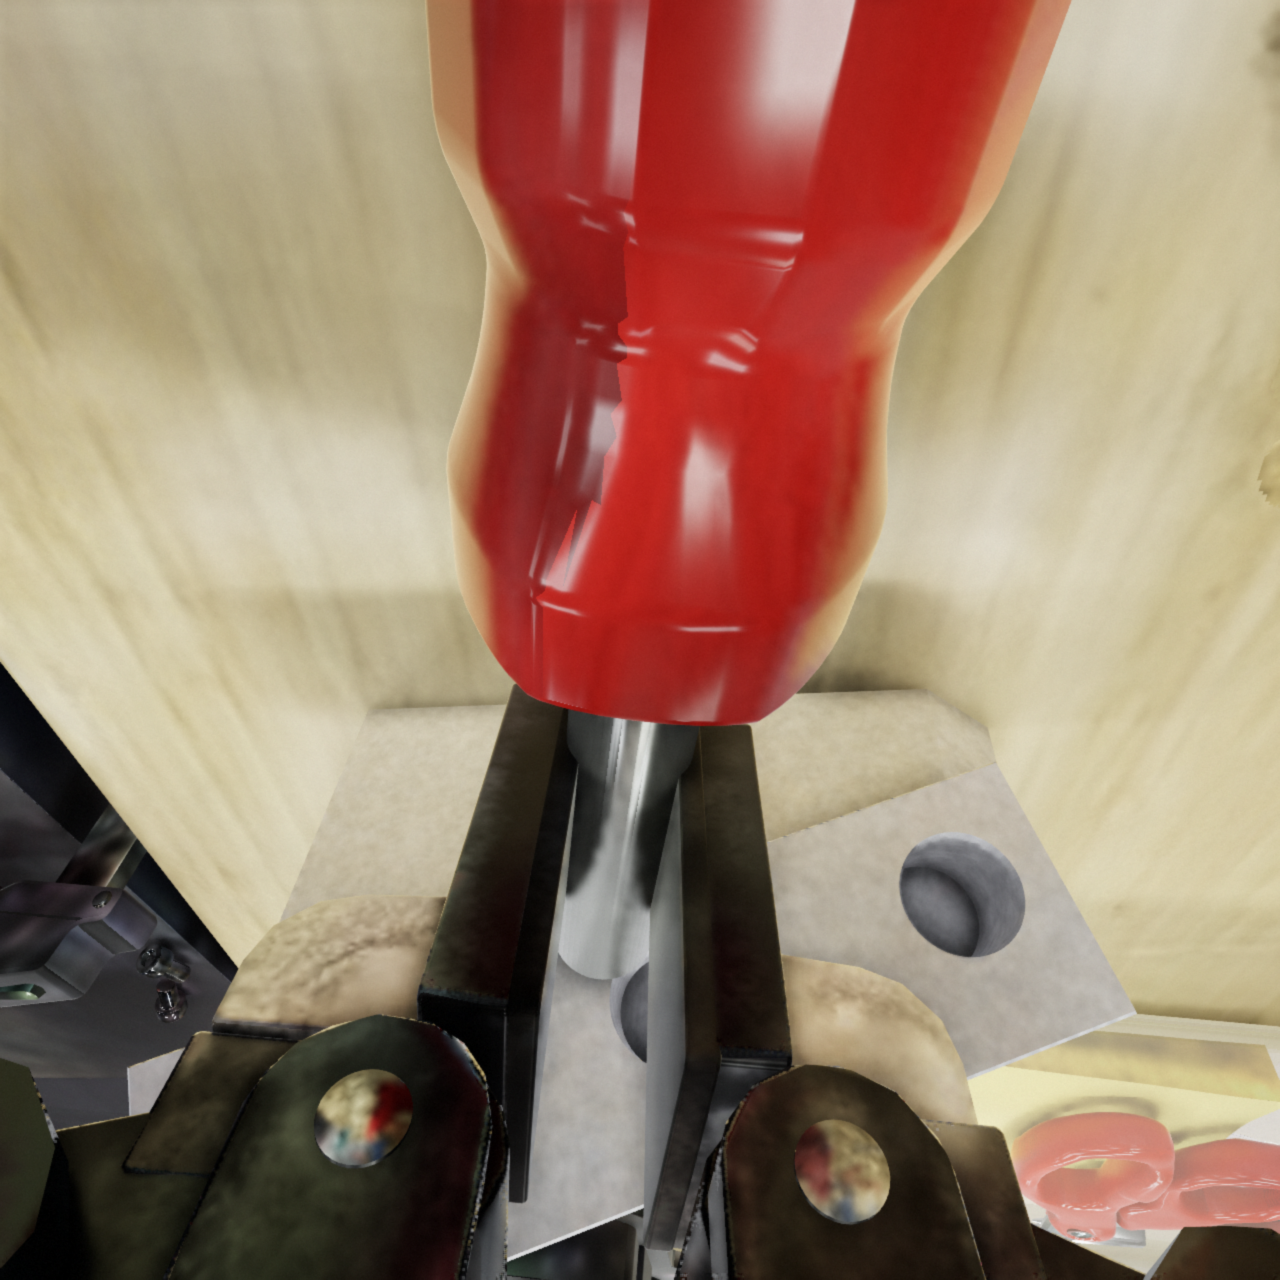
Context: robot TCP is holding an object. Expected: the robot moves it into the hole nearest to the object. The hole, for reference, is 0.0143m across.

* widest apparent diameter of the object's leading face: 98 px
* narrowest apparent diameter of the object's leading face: 91 px
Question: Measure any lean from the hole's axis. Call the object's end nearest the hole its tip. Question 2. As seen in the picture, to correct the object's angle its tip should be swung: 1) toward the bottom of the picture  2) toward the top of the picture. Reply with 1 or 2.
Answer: 2
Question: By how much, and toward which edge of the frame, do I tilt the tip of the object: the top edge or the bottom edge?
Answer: 19° toward the top edge
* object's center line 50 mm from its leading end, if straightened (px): (531, 803)
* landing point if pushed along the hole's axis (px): (604, 938)
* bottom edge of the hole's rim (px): (674, 1070)
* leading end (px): (602, 934)
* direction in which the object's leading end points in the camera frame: [-0.10, 0.72, 0.68]
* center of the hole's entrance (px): (672, 999)
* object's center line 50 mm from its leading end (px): (650, 601)
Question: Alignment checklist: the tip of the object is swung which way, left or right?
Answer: left
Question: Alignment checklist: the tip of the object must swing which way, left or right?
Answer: right
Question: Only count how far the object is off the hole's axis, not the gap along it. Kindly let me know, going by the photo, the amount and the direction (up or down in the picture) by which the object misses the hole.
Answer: Up, 6.6 mm
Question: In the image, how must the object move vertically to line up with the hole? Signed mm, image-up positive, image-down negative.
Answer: -6.6 mm
